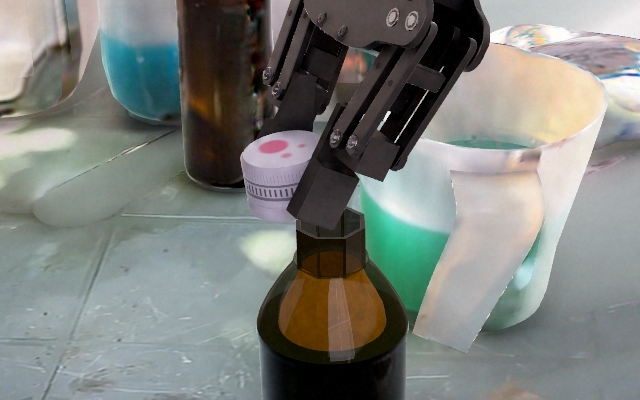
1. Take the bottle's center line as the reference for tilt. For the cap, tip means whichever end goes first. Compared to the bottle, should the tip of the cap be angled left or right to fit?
Left.

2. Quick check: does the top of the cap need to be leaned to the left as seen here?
No.

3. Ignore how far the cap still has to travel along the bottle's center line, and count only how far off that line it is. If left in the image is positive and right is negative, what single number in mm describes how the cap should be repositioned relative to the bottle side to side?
-12 mm

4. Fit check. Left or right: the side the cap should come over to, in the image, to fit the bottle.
Right

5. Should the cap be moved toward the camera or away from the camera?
toward the camera

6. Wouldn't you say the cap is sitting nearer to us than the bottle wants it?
No
